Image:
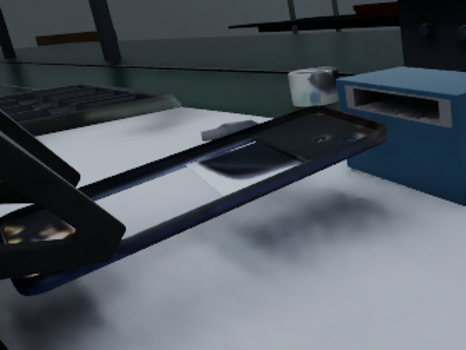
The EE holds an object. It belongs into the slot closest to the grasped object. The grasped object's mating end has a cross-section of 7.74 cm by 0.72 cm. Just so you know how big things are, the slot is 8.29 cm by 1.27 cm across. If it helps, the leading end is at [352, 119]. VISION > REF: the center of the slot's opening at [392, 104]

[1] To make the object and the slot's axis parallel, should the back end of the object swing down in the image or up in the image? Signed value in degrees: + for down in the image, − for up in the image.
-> -6

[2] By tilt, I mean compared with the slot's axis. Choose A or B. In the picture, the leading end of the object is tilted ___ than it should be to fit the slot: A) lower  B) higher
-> B

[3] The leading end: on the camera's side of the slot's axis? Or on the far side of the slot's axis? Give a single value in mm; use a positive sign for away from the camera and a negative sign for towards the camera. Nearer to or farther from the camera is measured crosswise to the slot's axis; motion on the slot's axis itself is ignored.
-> 0.9

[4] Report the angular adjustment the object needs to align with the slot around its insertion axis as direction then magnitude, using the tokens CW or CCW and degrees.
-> CCW 3

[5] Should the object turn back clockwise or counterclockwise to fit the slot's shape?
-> counterclockwise

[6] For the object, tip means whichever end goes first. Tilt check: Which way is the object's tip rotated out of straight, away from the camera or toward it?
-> The tip is rotated 2° toward the camera.

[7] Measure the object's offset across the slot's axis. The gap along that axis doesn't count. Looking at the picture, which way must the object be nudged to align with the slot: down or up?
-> Up
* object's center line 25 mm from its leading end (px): [314, 133]
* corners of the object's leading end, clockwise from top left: [319, 104], [388, 124], [390, 136], [322, 115]
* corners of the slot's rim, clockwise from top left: [352, 88], [438, 100], [440, 123], [355, 107]
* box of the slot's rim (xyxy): [352, 88, 440, 123]
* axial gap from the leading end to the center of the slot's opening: 29.2 mm
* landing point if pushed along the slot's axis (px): [392, 109]
